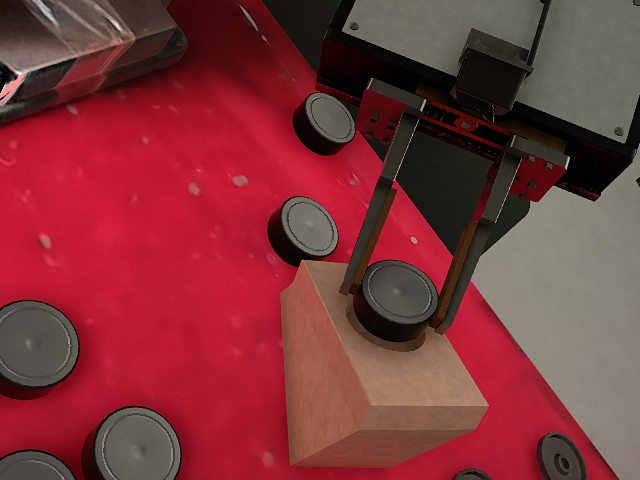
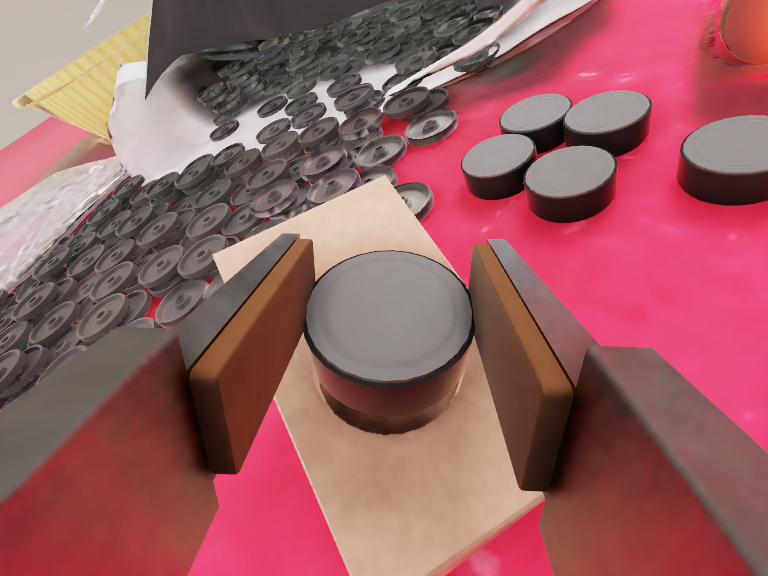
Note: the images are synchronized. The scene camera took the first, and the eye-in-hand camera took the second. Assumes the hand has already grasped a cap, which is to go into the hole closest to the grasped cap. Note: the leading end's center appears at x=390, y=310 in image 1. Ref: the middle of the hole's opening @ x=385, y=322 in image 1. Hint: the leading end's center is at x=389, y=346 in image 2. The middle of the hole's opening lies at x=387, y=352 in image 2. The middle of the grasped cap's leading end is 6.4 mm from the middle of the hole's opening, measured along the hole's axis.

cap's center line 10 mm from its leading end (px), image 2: x=388, y=319

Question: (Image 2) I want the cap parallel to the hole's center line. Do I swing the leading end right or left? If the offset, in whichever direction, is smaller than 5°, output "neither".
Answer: neither

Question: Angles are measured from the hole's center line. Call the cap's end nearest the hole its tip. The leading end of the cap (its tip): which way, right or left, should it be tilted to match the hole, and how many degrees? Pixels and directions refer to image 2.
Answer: Right, 2°
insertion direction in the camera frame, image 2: [0.03, 0.43, 0.90]
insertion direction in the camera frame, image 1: [-0.32, 0.81, 0.50]
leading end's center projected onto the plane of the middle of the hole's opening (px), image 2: x=389, y=354
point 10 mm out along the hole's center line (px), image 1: x=394, y=304
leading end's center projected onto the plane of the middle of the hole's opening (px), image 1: x=384, y=321
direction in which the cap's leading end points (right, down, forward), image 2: [0.01, 0.67, 0.74]

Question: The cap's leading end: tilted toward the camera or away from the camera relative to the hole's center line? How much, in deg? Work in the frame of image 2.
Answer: 16° toward

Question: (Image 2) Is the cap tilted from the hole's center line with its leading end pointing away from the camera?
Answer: no
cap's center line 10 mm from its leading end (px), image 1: x=397, y=296

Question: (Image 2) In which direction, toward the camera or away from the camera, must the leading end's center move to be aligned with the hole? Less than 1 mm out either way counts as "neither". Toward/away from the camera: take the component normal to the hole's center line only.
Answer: neither
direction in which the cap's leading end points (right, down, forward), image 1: [-0.24, 0.65, 0.72]
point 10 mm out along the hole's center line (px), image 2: x=386, y=339
